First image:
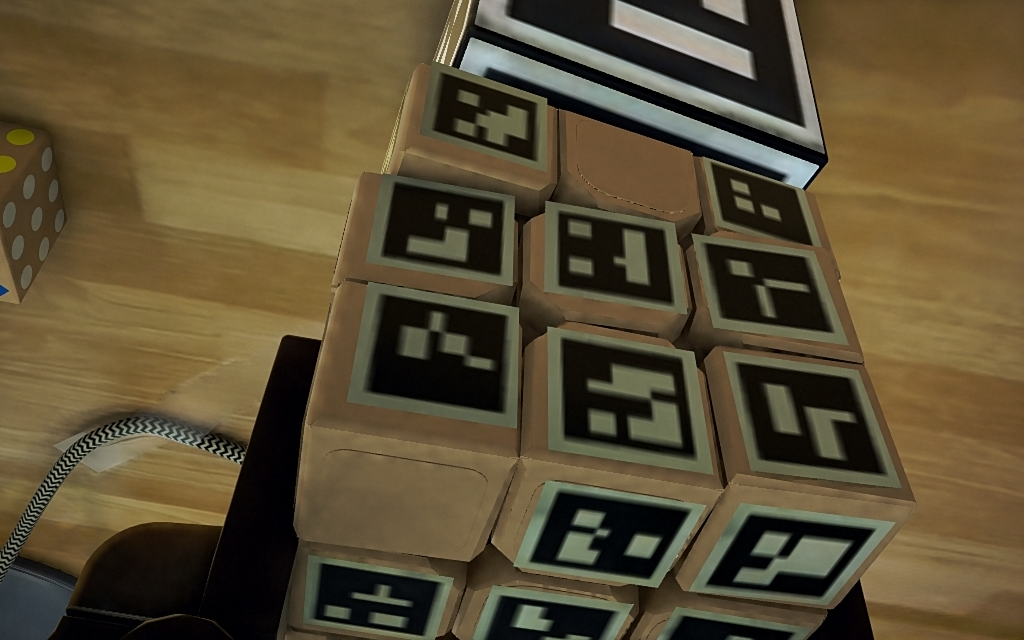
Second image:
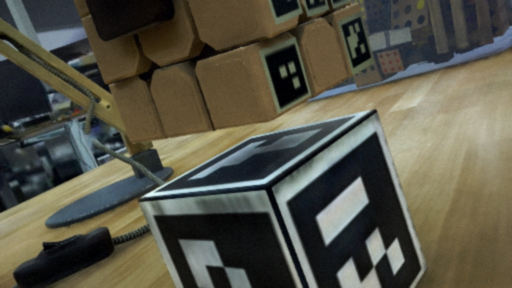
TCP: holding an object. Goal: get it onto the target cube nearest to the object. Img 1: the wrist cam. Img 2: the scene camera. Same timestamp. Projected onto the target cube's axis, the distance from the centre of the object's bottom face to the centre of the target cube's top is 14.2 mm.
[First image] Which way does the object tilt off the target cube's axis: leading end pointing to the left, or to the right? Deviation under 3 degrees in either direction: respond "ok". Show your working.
Leading end at (553, 276)
50 mm back along its center line: (540, 574)
If it were straight, that would be at (527, 588)
The difference has a component of 12.2 px to the right
At about 8.9 px/mm, that's 12.2 / 8.9 = 1.4 mm
Its back end leans asin(1.4 / 50) = 2° that way, so its leading end points to the left
Final answer: ok
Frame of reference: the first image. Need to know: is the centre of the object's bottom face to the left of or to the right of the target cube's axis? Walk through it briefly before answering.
Leading end at (553, 276), target cube at (578, 231)
Gap along the axis ≈ 14.2 mm
Pushed straight on, it lands at (558, 212)
Its miss has a component of 21.1 px to the left
Scale that way ≈ 6.26 px/mm
Offset = 21.1 / 6.26 = 3.4 mm
Final answer: Left
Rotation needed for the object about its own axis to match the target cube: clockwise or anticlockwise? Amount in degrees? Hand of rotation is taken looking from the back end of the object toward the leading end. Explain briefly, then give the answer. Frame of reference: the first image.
Across its leading end, its midline runs from (366, 220) to (726, 328)
Matched to the target cube, that would run from (367, 217) to (724, 330)
So it's rolled about 1° anticlockwise
Final answer: 1 degree clockwise
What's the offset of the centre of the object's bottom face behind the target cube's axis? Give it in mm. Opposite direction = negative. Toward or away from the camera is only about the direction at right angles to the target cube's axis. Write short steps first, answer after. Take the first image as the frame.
The first image: leading end at (553, 276), target cube at (578, 231)
The second image: leading end at (255, 104), target cube at (256, 153)
Let g be the gap along the axis, d the offset away from the first image's camera, and s the offset to the right in the first image
s ≈ -3.4 mm
In the first image it looks 6.8 mm out along the axis: 0.68 g + 0.74 d + 0.01 s = 6.8
In the second image it looks 14.2 mm out along the axis: 0.98 g + 0.08 d - 0.16 s = 14.2
Solving: g = 14.2 mm, d = -3.9 mm
Final answer: -3.9
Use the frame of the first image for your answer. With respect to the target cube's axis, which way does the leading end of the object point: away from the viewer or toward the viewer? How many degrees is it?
4 degrees away
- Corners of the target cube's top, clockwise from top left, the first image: (465, 24), (833, 160), (658, 378), (368, 290)
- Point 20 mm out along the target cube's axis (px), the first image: (572, 323)
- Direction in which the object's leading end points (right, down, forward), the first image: [0.06, -0.70, 0.71]
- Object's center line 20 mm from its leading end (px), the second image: (234, 40)
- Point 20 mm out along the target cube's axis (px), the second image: (233, 92)
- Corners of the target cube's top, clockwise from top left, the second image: (135, 199), (250, 135), (378, 107), (266, 185)
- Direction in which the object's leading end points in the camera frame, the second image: [0.30, 0.93, 0.22]
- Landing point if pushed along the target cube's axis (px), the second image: (270, 147)
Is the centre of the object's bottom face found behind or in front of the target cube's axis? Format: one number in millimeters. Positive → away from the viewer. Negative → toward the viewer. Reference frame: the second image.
1.4
